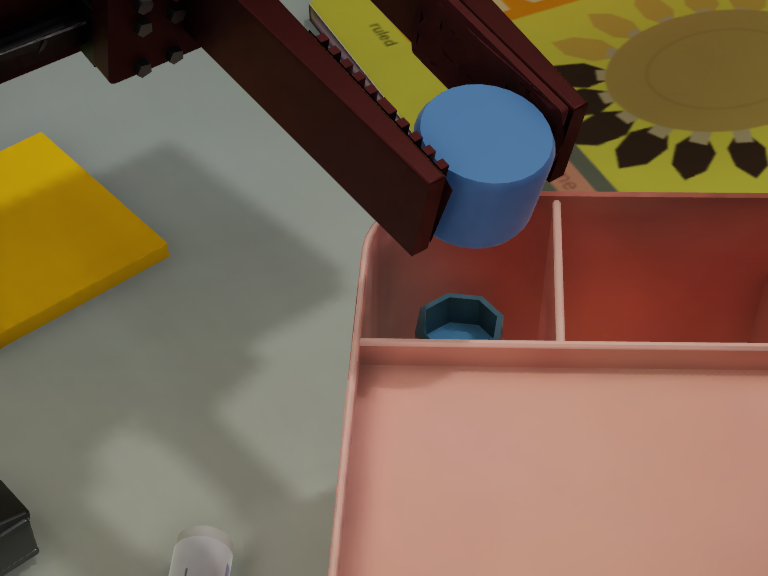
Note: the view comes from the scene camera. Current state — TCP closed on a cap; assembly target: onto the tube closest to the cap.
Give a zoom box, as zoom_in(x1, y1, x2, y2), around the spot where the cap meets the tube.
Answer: zoom_in(220, 100, 670, 550)
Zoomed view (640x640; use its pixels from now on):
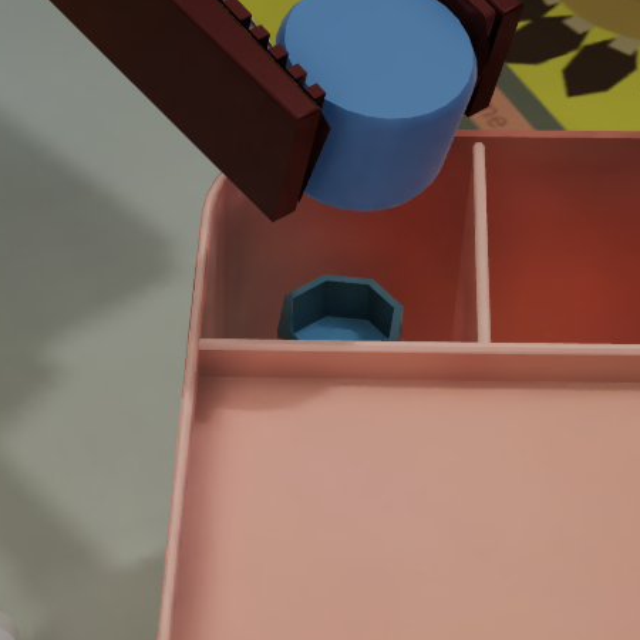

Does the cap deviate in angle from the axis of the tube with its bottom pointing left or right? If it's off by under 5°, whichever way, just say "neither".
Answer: Left

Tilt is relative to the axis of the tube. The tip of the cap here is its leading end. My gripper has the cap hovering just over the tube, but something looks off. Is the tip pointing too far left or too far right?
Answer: Too far left.

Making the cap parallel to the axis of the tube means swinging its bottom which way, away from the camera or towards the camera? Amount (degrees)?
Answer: Towards, 9°

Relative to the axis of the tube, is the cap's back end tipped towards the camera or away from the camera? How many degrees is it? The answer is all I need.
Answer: Towards, 9°

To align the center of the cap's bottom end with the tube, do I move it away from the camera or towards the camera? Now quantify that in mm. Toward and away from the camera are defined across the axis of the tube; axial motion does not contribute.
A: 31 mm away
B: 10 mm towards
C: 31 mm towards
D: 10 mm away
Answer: D
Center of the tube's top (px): (340, 317)
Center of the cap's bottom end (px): (353, 146)
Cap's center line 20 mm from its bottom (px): (378, 51)
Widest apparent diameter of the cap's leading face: 177 px
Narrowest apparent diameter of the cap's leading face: 132 px
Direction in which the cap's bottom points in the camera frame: [-0.12, 0.60, 0.79]
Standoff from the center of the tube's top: 45 mm
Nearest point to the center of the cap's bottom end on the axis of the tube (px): (343, 101)
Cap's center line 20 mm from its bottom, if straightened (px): (355, 34)
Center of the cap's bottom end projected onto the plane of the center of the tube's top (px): (349, 362)
